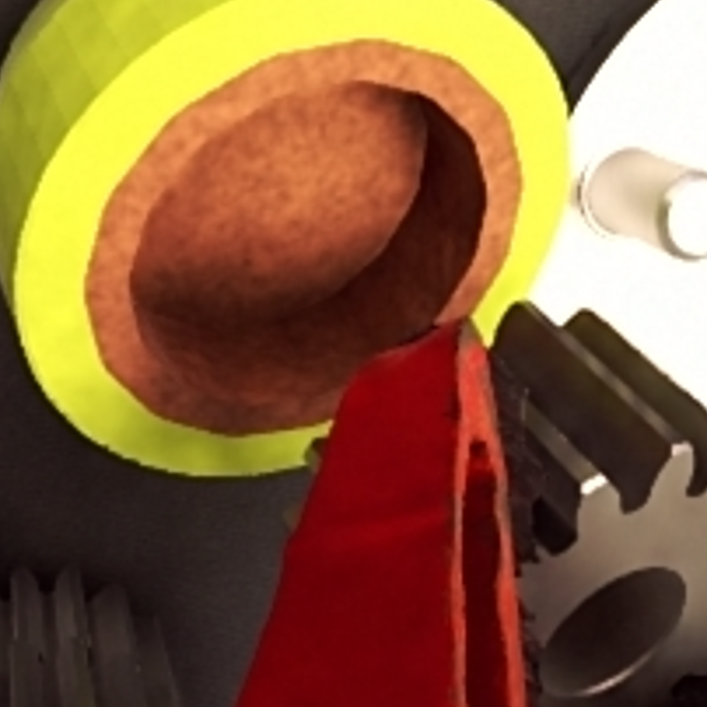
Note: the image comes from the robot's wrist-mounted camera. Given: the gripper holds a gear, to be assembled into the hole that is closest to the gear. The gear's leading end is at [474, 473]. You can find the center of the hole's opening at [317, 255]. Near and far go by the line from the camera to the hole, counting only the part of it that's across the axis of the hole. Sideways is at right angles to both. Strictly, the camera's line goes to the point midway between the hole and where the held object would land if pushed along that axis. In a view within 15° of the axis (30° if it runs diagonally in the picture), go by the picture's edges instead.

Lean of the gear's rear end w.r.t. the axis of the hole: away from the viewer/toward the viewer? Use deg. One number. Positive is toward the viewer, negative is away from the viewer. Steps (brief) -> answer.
Leading end at [474, 473]
20 mm back along its center line: [581, 598]
If it were straight, that would be at [580, 610]
The difference has a component of 8.3 px toward the viewer
At about 4.84 px/mm, that's 8.3 / 4.84 = 1.7 mm
Its rear end leans asin(1.7 / 20) = 5° that way, so its leading end points away from the viewer
Answer: +5
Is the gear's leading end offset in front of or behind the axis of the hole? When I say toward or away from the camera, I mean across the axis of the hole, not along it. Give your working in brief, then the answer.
Leading end at [474, 473], hole at [317, 255]
Gap along the axis ≈ 28.1 mm
Pushed straight in, it lands at [355, 314]
Its miss has a component of 70.4 px away from the viewer
Scale that way ≈ 6.22 px/mm
Offset = 70.4 / 6.22 = 11.3 mm
Answer: behind
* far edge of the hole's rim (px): [393, 358]
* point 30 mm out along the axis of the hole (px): [447, 429]
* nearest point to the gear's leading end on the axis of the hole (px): [437, 417]
